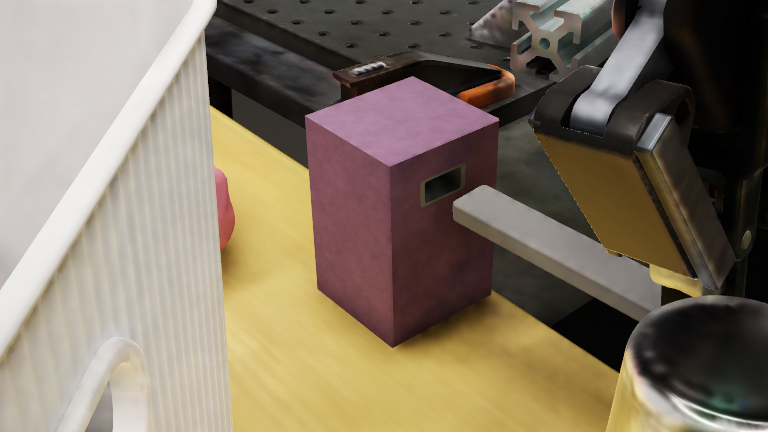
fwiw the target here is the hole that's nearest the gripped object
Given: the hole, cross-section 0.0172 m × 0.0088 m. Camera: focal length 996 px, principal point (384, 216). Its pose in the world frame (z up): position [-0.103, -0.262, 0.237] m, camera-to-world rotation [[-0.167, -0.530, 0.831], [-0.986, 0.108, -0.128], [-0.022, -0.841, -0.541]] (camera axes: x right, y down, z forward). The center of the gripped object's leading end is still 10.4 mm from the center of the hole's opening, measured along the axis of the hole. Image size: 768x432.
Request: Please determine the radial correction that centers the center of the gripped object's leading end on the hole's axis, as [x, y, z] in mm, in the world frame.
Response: [-0.6, 1.1, 2.3]

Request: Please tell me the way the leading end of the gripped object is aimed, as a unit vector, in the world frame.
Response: [0.82, 0.57, 0.04]

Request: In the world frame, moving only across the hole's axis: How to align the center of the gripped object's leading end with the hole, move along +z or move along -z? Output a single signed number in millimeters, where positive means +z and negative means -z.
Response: 2.3

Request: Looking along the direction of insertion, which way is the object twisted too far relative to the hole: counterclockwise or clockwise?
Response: counterclockwise

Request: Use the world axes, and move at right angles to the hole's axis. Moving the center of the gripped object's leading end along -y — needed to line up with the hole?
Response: No

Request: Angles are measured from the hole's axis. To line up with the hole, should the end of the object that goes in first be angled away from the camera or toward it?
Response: away

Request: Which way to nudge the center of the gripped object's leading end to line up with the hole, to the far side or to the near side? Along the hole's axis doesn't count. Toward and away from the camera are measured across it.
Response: Near side

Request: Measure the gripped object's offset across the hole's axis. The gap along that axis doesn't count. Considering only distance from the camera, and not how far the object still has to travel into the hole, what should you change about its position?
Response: Move it closer to the camera

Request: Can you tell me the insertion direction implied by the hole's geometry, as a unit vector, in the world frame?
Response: [0.87, 0.49, 0.00]

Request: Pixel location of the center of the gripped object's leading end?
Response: (465, 200)

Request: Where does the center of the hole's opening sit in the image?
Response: (443, 184)

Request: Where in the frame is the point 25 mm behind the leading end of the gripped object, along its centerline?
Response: (521, 230)

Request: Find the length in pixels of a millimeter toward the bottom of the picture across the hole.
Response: 2.8

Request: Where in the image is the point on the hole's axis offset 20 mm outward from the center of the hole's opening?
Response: (482, 207)

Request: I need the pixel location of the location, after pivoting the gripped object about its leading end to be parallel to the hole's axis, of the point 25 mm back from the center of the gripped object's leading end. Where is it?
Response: (516, 231)

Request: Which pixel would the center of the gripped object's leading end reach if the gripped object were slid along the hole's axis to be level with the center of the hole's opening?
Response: (445, 189)
